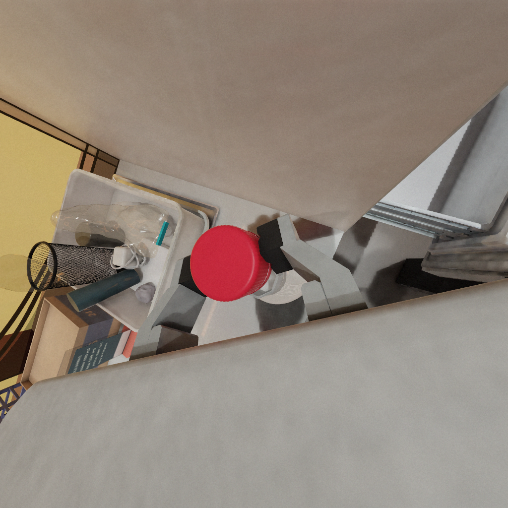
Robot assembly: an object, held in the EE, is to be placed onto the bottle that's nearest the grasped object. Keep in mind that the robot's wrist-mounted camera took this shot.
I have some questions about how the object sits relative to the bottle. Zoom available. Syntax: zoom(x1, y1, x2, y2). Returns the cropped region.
zoom(170, 190, 310, 330)
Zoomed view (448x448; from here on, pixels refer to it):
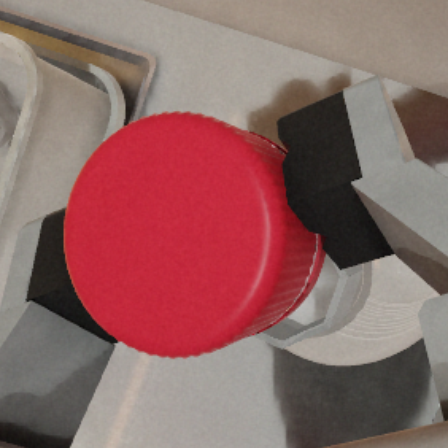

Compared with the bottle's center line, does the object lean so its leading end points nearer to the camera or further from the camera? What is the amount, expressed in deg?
1° further

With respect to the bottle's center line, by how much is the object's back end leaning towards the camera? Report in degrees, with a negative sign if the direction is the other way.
+1

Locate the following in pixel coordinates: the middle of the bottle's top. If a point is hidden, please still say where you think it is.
[278, 278]

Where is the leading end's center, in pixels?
[228, 233]

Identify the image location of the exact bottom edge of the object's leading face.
[243, 334]

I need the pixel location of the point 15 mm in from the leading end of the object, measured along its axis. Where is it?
[185, 233]

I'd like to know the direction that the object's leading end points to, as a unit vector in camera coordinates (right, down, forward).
[0.31, 0.04, 0.95]

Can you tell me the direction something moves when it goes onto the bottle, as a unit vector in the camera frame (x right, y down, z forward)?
[0.32, 0.03, 0.95]

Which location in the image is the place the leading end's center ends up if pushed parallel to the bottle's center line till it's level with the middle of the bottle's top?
[269, 231]
